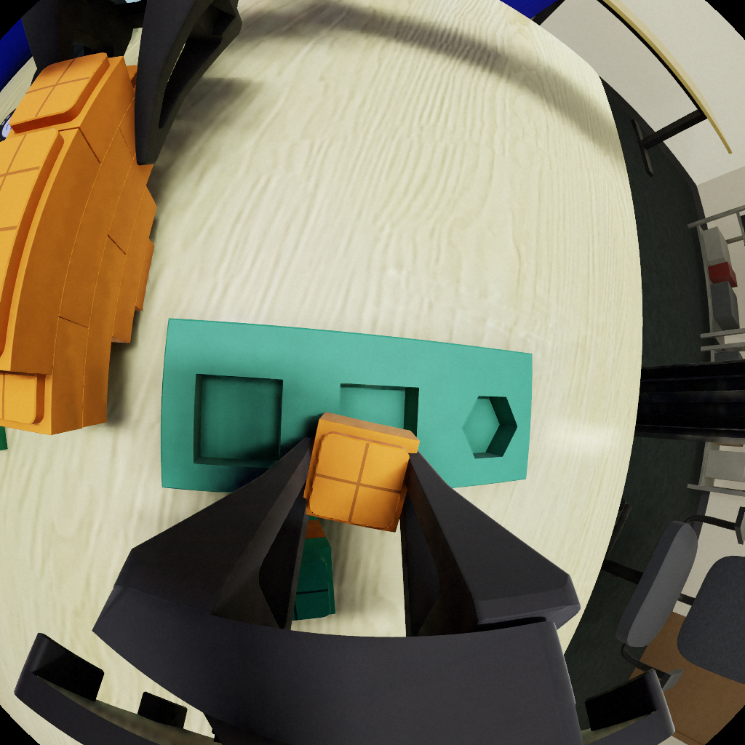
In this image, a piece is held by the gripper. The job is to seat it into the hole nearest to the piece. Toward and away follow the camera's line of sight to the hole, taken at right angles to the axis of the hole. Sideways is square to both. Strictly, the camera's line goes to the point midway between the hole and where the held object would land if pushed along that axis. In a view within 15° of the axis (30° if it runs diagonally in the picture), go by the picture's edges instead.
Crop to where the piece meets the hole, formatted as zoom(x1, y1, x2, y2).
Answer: zoom(230, 280, 500, 550)
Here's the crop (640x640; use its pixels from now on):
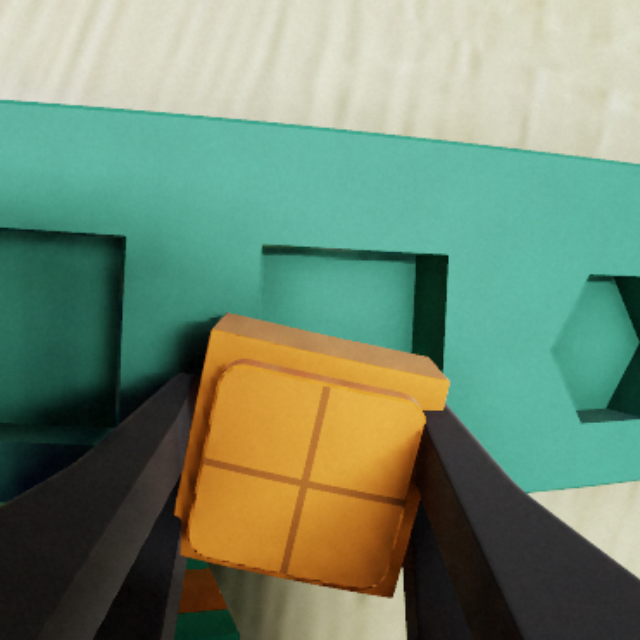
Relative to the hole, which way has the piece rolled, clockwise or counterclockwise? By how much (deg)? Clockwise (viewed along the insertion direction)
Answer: clockwise, 9.5 deg
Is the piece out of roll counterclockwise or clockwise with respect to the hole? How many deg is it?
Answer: clockwise, 9.5 deg
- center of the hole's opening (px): (354, 349)
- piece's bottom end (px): (305, 434)
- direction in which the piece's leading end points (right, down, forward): [-0.03, 0.00, 1.00]
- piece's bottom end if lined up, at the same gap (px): (369, 354)
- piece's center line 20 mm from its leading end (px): (304, 474)
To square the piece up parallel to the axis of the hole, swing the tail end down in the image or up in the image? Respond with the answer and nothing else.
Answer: up
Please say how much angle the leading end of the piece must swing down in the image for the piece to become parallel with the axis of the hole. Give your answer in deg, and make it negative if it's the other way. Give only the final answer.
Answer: +9.9
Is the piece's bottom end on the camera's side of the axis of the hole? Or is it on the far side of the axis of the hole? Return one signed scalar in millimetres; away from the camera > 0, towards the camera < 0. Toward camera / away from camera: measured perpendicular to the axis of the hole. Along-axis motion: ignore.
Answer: -3.3
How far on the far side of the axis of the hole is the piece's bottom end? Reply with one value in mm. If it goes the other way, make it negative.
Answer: -3.3
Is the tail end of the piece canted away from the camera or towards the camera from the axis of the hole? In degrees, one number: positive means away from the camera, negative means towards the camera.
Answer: -12.4
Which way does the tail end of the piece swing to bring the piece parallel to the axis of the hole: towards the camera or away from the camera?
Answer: away
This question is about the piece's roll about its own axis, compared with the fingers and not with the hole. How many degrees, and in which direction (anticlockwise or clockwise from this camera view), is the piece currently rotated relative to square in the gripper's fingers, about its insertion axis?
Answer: 9.5°, clockwise
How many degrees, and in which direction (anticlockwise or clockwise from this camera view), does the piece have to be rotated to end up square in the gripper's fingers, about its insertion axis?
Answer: 9.5°, anticlockwise
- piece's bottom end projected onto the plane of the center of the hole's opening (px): (293, 425)
